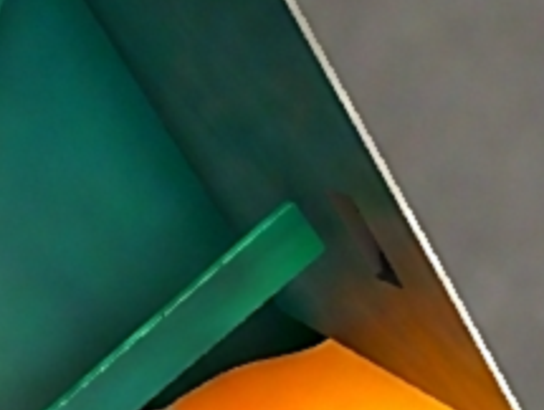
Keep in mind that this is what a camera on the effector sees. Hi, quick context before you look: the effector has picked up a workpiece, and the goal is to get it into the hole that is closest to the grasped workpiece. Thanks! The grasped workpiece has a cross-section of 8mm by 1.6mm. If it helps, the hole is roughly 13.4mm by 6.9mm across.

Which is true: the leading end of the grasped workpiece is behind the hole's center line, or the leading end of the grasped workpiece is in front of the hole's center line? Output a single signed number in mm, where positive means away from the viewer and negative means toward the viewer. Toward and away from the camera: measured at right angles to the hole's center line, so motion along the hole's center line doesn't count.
7.8
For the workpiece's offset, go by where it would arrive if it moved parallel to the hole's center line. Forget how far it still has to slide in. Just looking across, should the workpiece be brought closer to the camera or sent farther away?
closer
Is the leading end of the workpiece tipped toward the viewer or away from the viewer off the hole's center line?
toward
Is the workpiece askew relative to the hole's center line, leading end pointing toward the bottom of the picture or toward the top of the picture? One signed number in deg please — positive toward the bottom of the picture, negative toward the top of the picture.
-4
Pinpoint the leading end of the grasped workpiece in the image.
(308, 223)
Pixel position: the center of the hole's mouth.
(363, 238)
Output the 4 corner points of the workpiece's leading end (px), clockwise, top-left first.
(287, 198), (293, 201), (327, 248), (322, 245)
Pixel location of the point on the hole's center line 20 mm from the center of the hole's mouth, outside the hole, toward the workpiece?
(220, 345)
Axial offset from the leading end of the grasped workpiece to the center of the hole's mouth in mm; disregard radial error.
1.9 mm
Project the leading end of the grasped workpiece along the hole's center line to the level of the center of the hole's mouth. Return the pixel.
(320, 214)
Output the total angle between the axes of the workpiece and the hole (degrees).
6
